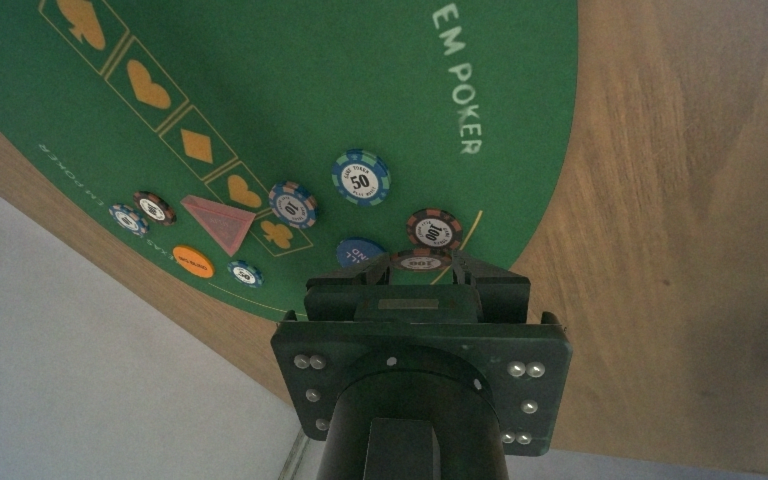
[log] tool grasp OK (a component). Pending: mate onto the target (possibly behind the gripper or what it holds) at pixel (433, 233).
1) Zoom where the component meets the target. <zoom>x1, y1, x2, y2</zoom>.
<zoom>360, 170, 490, 300</zoom>
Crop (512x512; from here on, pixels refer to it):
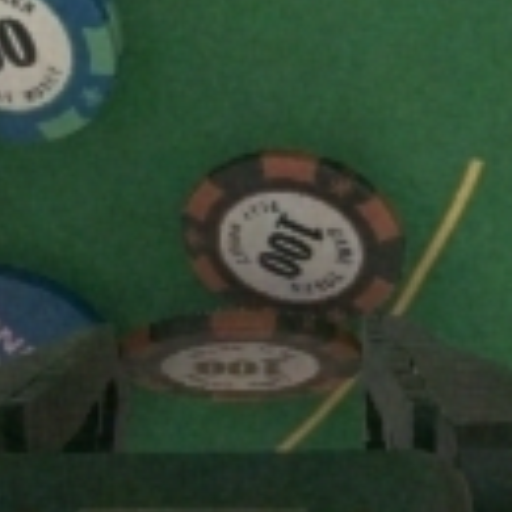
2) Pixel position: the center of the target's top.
(288, 249)
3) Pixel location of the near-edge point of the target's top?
(315, 163)
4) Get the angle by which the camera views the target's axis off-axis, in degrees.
42°
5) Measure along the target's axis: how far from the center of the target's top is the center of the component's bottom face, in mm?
26.1 mm
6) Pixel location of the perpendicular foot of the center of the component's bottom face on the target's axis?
(258, 352)
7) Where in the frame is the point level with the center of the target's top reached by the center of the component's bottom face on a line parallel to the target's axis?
(271, 247)
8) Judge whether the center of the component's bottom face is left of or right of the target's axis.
Left
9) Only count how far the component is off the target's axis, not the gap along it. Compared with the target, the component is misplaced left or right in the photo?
Left
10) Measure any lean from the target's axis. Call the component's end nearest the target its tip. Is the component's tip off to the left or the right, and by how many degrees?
The left, 17°
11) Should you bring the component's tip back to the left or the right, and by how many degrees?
The right, 17°
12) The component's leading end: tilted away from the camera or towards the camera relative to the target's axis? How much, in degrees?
Towards, 24°
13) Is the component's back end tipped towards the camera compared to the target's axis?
No
